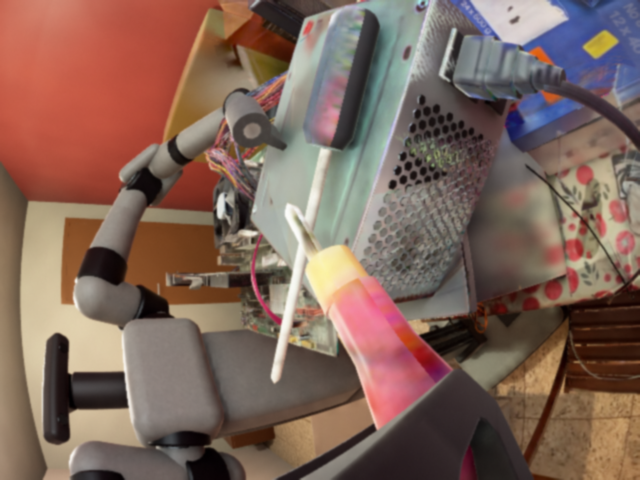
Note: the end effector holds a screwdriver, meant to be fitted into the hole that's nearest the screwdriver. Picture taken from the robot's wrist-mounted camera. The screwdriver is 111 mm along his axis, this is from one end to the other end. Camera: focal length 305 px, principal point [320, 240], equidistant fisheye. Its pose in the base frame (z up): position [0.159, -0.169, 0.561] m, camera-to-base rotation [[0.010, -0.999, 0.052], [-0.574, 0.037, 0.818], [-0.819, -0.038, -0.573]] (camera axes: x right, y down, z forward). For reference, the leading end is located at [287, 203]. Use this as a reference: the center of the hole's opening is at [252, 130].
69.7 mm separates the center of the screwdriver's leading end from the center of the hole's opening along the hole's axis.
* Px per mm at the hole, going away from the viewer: 1.6
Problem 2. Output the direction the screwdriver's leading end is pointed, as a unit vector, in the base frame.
[0.73, 0.69, 0.04]
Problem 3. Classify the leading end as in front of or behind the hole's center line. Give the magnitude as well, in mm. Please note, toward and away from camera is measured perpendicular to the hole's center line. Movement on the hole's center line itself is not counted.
In front, 6 mm
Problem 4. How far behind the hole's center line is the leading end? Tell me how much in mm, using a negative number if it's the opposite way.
-6
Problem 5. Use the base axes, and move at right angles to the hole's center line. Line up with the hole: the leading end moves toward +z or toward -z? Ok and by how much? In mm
-z, 4 mm
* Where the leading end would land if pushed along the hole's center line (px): [247, 121]
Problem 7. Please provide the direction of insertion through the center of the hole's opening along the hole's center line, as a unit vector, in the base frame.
[0.74, 0.68, 0.00]
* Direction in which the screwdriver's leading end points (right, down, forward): [-0.42, -0.70, 0.58]
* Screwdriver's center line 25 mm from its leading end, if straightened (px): [312, 254]
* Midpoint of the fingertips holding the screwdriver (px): [432, 414]
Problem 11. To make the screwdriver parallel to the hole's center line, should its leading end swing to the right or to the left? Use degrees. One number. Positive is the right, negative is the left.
2
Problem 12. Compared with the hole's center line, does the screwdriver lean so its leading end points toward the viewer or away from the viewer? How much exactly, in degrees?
Toward, 1 deg
